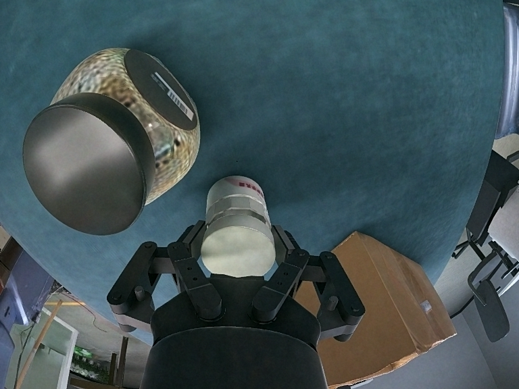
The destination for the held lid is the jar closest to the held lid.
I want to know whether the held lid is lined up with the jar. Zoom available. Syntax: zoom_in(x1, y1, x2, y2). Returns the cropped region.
zoom_in(180, 180, 300, 300)
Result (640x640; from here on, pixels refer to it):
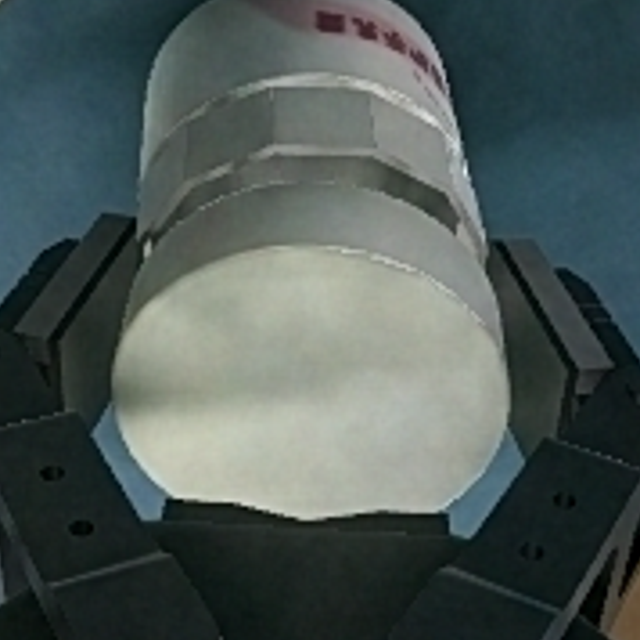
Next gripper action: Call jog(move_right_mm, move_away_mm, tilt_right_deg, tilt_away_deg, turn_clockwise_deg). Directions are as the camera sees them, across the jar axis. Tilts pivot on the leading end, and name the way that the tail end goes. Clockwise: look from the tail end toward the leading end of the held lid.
jog(0.3, -4.4, 5, 9, 0)
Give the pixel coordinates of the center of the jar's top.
(310, 282)
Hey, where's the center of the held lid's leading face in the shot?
(313, 337)
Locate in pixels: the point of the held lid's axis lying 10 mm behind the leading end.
(311, 383)
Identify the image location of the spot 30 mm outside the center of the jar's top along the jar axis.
(325, 446)
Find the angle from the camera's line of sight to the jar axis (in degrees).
45
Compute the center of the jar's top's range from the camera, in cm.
18.4 cm
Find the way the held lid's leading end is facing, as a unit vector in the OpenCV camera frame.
[-0.04, -0.46, 0.89]
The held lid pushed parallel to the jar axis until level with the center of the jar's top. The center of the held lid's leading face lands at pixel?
(310, 303)
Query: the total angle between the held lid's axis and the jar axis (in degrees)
10
